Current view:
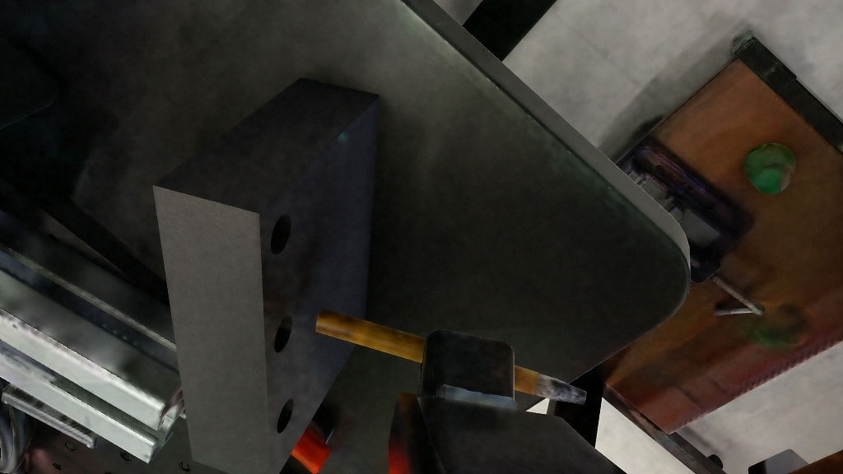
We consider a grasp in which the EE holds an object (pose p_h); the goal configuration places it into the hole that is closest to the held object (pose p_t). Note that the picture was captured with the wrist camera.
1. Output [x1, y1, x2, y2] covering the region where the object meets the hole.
[220, 210, 430, 420]
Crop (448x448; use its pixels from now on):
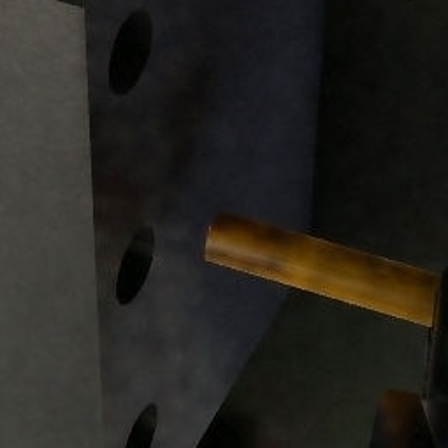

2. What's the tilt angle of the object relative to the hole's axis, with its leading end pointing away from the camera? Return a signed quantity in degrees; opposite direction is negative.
-7

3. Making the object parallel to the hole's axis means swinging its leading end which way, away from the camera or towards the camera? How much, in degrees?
Away, 7°

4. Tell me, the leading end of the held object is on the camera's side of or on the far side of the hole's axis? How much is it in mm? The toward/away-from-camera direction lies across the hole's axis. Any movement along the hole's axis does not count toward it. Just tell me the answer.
Far side, 2.9 mm

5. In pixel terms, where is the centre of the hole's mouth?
x=135, y=265

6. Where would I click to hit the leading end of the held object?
x=206, y=233

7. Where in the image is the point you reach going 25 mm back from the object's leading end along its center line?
x=399, y=290

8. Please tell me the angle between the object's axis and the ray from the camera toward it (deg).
79°

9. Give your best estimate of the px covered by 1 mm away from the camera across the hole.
2.9

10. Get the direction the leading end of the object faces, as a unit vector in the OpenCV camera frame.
[-0.96, -0.27, 0.08]

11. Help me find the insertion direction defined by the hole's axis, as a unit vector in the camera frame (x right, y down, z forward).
[-0.95, -0.25, 0.20]

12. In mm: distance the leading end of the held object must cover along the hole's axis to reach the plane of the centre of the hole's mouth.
6.4 mm

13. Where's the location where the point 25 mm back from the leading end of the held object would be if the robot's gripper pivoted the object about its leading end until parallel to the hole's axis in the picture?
x=396, y=289

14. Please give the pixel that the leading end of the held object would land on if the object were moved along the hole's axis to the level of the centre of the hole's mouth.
x=159, y=219

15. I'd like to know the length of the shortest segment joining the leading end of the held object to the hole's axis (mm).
6.8 mm
